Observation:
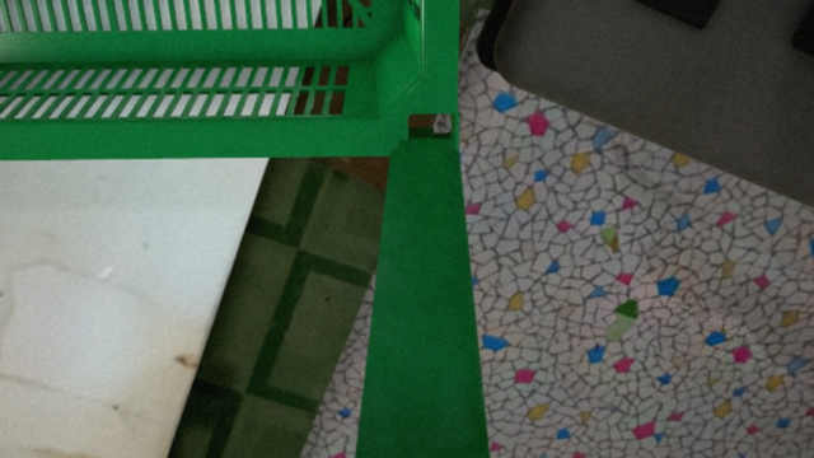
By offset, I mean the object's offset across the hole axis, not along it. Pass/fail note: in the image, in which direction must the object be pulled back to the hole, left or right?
Right

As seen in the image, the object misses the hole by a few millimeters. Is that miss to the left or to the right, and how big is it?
To the left, 2.2 mm

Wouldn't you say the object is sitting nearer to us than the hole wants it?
Yes

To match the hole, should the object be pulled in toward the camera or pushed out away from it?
Pushed out
